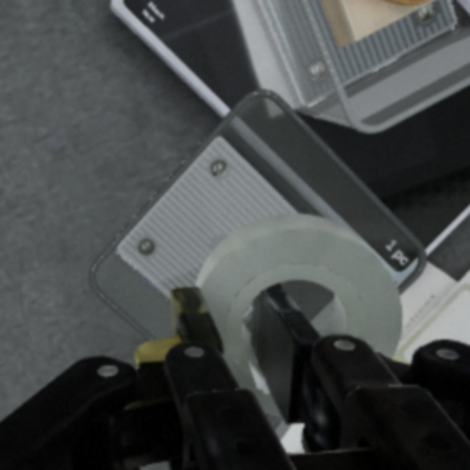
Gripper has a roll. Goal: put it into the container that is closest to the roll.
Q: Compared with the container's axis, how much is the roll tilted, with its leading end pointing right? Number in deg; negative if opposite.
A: 11
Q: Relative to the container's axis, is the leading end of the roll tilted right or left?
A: Right
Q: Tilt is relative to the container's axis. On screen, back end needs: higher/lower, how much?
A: Higher, 6°
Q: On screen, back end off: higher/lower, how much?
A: Lower, 6°
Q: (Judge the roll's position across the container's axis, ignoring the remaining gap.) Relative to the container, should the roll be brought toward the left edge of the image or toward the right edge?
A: It should be brought toward the right edge.
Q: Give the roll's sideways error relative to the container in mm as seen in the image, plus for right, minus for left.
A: -8.9 mm
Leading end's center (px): [286, 304]
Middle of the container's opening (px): [259, 269]
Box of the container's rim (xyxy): [85, 85, 430, 429]
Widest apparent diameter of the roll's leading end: 192 px
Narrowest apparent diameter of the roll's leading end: 172 px
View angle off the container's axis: 19°
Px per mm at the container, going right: 2.6
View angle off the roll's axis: 21°
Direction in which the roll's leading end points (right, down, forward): [0.15, -0.36, 0.92]
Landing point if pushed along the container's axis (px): [236, 267]
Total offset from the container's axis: 9.0 mm
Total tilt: 13°
